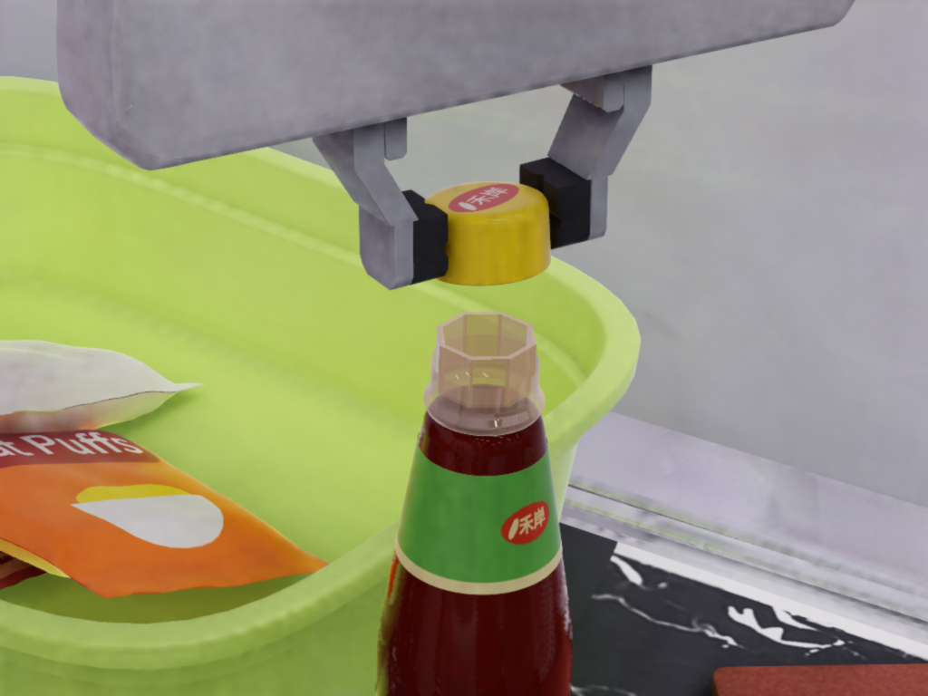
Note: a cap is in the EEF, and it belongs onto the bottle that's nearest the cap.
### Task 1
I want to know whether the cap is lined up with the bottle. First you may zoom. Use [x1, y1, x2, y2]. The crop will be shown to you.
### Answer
[380, 190, 610, 420]
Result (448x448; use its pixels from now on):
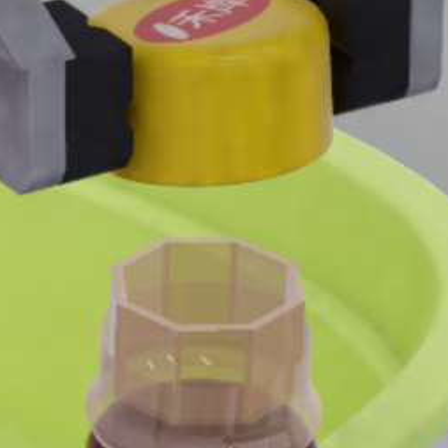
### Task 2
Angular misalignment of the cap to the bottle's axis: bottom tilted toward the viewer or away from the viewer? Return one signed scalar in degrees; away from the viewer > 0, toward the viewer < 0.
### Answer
-8
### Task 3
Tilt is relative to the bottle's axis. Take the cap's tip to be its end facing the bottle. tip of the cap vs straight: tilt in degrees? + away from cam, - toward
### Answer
-8°
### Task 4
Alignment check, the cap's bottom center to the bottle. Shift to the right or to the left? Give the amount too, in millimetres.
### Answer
right, 0.3 mm
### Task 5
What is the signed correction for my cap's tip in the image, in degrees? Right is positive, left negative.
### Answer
-5°
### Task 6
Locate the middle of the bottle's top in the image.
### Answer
[206, 282]
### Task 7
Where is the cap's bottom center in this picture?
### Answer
[209, 145]
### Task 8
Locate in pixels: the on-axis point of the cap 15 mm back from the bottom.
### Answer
[203, 30]
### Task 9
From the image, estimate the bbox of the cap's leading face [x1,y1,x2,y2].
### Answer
[85, 103, 333, 188]
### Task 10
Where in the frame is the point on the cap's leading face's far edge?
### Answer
[212, 104]
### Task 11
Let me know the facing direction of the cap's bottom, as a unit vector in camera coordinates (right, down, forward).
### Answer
[0.05, 0.93, 0.36]
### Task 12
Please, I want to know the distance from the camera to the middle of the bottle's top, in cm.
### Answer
63.8 cm
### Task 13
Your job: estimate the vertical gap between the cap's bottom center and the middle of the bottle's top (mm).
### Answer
19.7 mm
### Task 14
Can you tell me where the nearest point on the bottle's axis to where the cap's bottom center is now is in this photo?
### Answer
[211, 144]
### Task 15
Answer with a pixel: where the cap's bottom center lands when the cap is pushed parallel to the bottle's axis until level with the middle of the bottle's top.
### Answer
[204, 283]
